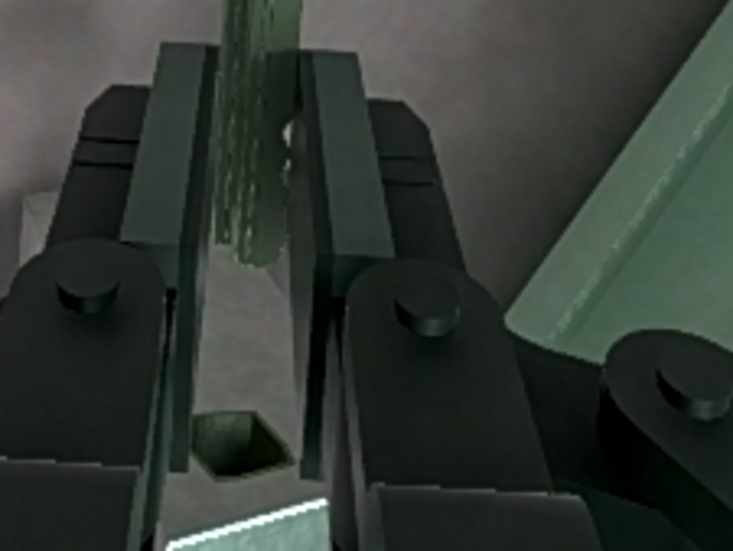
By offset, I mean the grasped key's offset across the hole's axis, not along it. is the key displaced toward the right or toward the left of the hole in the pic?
toward the left
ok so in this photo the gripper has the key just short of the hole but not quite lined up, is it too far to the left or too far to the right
too far to the left
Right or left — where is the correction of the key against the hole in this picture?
Right
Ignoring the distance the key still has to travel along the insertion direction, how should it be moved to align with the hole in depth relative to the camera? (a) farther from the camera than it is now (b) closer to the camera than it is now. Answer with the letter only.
b
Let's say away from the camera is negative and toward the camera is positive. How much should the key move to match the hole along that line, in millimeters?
+4.6 mm
